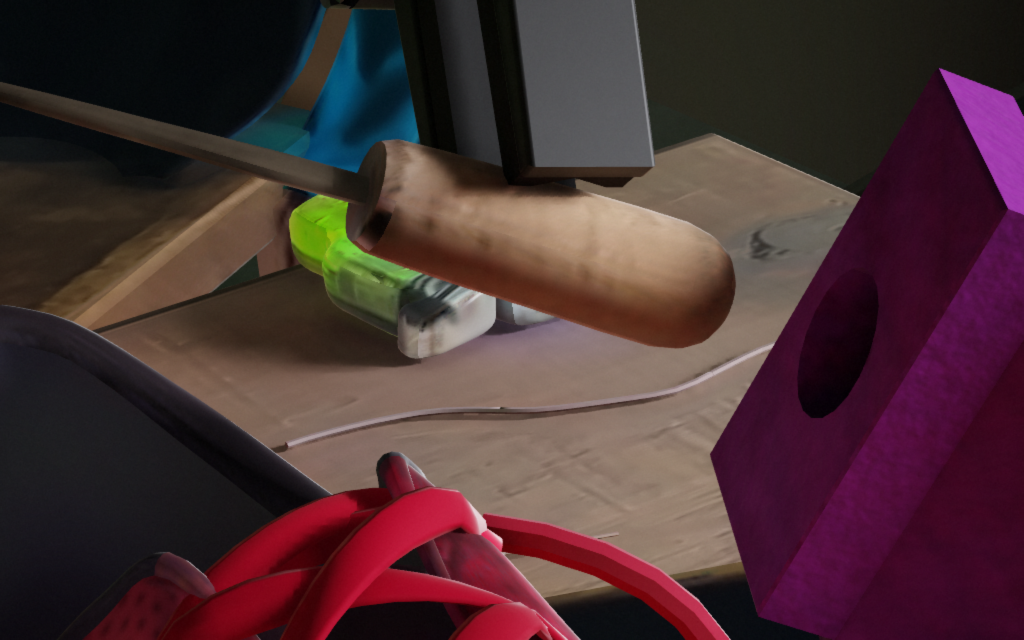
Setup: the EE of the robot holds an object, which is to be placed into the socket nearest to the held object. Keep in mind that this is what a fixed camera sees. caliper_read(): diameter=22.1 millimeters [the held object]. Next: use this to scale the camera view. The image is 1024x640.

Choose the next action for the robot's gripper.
It's lined up and straight, so push it straight in.
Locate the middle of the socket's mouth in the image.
(837, 342)
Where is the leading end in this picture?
(723, 301)
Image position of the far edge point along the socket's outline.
(806, 332)
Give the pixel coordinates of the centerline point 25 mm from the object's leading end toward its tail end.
(594, 261)
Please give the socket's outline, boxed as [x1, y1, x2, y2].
[797, 267, 878, 418]
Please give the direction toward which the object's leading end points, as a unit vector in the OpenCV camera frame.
[0.90, 0.27, 0.33]
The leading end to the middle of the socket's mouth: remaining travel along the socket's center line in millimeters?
23 mm
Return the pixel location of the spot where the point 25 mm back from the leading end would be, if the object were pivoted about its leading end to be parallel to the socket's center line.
(595, 256)
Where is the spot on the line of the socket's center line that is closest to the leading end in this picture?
(723, 303)
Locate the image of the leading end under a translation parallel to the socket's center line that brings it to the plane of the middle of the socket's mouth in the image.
(837, 340)
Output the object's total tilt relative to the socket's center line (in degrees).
1.9
